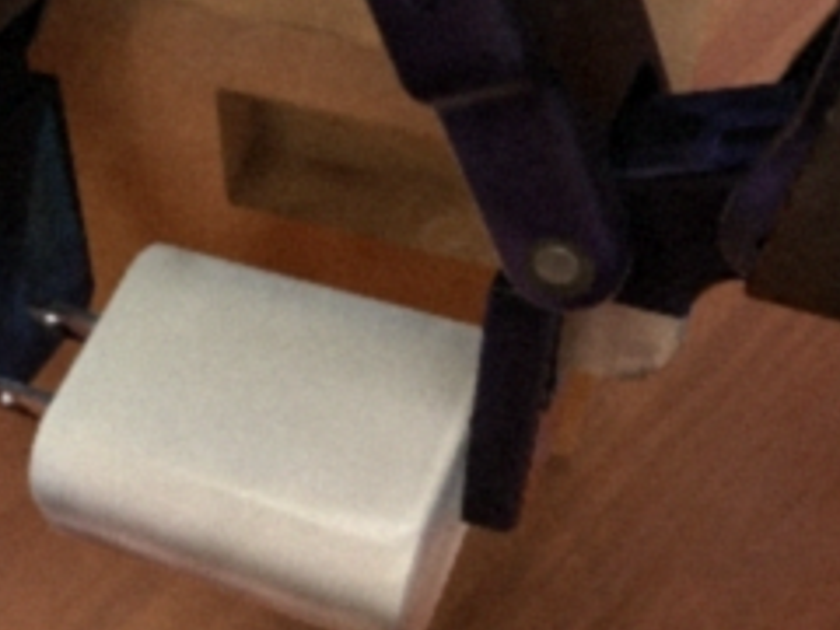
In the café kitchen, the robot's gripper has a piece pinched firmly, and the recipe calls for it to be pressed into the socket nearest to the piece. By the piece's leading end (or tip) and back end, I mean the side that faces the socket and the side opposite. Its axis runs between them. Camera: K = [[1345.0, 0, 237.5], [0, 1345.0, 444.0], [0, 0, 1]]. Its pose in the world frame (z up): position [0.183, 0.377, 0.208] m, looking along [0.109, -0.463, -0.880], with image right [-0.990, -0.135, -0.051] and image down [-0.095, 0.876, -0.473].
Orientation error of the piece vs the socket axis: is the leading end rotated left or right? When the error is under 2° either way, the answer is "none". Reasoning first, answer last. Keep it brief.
Leading end at (338, 314)
30 mm back along its center line: (243, 511)
If it were straight, that would be at (264, 517)
The difference has a component of 21.9 px left
At about 8.42 px/mm, that's 21.9 / 8.42 = 2.6 mm
Its back end leans asin(2.6 / 30) = 5° that way, so its leading end points right
Answer: Right
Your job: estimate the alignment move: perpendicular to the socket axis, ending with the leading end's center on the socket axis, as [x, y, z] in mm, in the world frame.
[-0.1, 0.0, -2.0]
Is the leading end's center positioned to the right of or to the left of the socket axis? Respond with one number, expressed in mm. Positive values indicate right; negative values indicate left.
-0.5
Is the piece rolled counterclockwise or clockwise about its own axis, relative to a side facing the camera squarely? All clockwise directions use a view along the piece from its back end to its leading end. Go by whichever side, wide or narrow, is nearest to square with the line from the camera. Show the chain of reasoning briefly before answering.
Across its leading end, its midline runs from (175, 271) to (516, 363)
Square to the camera, that would run from (173, 235) to (504, 394)
So it's rolled about 20° counterclockwise
Answer: Counterclockwise
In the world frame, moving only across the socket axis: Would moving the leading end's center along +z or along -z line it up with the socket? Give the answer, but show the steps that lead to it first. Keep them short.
Move right ≈ 0.5 mm, along [-0.97, 0.19, -0.18]
Move to the far side ≈ 1.9 mm, along [0.17, -0.03, -0.98]
z: 0.5 × -0.18 + 1.9 × -0.98 = -2.0 mm
Answer: -z
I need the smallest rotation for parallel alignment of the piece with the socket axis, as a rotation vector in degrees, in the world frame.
[1, 0, 5]
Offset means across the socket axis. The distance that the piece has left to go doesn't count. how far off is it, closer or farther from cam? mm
closer, 1.9 mm
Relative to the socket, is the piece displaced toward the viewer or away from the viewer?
Toward the viewer
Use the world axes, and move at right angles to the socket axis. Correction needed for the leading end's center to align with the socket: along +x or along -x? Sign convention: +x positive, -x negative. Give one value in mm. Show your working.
Move right ≈ 0.5 mm, along [-0.97, 0.19, -0.18]
Move to the far side ≈ 1.9 mm, along [0.17, -0.03, -0.98]
x: 0.5 × -0.97 + 1.9 × 0.17 = -0.2 mm
Answer: -0.2
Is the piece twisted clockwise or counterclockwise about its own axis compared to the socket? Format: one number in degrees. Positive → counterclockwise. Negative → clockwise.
6
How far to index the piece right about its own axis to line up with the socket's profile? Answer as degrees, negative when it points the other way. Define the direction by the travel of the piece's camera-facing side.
6
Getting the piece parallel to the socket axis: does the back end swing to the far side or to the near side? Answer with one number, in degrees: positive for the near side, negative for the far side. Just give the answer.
2
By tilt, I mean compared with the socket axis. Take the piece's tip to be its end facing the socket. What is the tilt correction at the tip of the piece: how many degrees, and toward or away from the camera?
2° away from the camera
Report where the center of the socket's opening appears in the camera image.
(388, 186)
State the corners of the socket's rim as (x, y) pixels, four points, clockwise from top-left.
(214, 86), (581, 166), (552, 281), (226, 204)
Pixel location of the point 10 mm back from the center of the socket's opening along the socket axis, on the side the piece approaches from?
(368, 243)
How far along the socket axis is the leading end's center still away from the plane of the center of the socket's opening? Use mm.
23.4 mm
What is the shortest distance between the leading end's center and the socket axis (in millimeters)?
2.0
